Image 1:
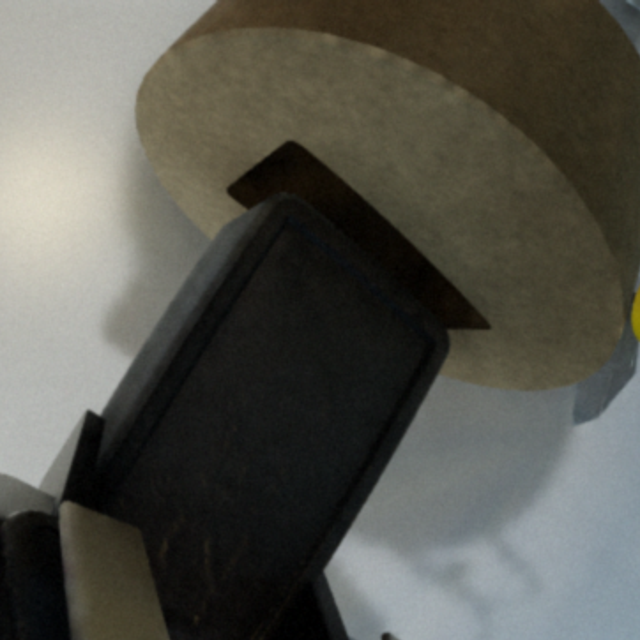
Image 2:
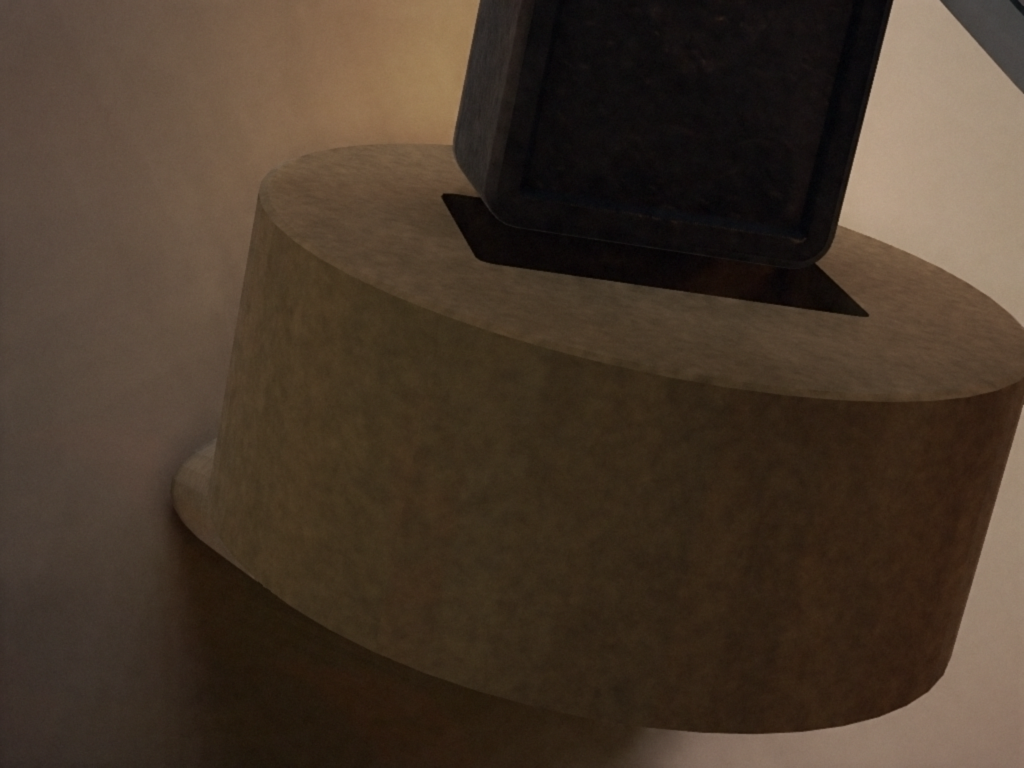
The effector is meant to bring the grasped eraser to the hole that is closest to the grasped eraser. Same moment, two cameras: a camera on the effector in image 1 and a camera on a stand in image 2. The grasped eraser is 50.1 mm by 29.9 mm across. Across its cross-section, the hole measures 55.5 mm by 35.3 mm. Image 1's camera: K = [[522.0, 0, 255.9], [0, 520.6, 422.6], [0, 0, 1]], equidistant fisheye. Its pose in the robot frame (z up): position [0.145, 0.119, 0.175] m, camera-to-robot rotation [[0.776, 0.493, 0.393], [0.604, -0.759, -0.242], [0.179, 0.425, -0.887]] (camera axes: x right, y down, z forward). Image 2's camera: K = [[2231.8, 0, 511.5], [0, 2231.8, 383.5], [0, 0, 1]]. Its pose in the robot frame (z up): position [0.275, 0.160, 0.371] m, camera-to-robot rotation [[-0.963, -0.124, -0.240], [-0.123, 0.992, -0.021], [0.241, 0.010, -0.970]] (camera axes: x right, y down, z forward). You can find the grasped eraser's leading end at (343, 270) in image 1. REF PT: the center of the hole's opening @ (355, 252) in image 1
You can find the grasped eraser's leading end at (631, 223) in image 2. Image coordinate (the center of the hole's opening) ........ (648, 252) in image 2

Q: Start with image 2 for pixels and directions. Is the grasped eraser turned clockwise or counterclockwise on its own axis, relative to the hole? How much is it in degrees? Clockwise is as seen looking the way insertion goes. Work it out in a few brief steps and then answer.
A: Across its leading end, its midline runs from (472, 199) to (785, 247)
Matched to the hole, that would run from (472, 199) to (785, 247)
So it's rolled about 0°
Answer: 0°

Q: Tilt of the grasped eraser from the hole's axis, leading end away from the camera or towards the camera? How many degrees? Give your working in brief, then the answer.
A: Leading end at (631, 223)
30 mm back along its center line: (677, 14)
If it were straight, that would be at (678, 15)
The difference has a component of 0.6 px away from the camera
At about 1.0 px/mm, that's 0.6 / 1.0 = 0.6 mm
Its tail end leans asin(0.6 / 30) = 1° that way, so its leading end points towards the camera
Answer: towards, 1°

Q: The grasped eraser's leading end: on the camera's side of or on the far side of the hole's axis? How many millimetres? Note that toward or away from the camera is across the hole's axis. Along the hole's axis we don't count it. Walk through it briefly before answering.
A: Image 2: leading end at (631, 223), hole at (648, 252)
Image 1: leading end at (343, 270), hole at (355, 252)
Let g be the gap along the axis, d the offset away from image 2's camera, and s the offset to the right in image 2
s ≈ -3.3 mm
In image 2 it looks 3.5 mm out along the axis: 0.97 g + 0.24 d = 3.5
In image 1 it looks -0.4 mm across the axis (right is positive): -0.64 d - 0.76 s = -0.4
Solving: g = 2.5 mm, d = 4.5 mm
Answer: far side, 4.5 mm
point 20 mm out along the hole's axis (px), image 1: (309, 331)
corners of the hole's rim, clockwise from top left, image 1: (222, 191), (292, 137), (495, 329), (393, 329)
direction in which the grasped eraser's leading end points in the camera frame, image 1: [0.52, -0.85, 0.05]
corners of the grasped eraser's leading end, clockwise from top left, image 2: (455, 174), (755, 220), (817, 275), (491, 226)
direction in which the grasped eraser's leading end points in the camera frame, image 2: [-0.20, 0.94, 0.29]
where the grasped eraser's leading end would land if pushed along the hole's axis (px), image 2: (627, 240)
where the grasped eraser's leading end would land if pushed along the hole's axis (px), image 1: (348, 261)
